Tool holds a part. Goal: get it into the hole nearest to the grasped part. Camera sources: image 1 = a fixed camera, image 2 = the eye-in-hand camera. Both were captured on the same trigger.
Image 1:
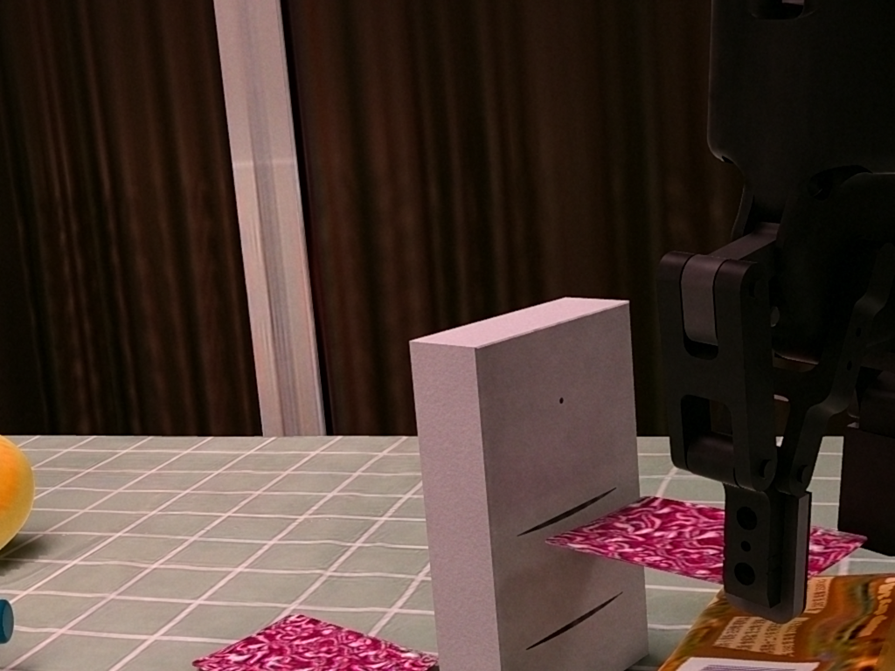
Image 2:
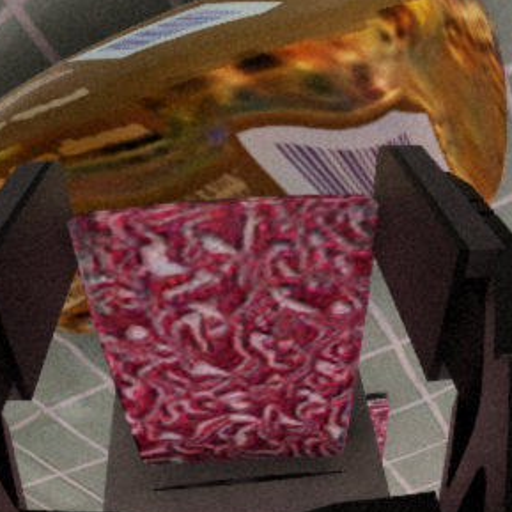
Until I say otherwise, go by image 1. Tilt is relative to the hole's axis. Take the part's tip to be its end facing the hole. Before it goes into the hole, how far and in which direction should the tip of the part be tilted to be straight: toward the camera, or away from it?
3° toward the camera

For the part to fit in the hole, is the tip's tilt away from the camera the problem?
Yes
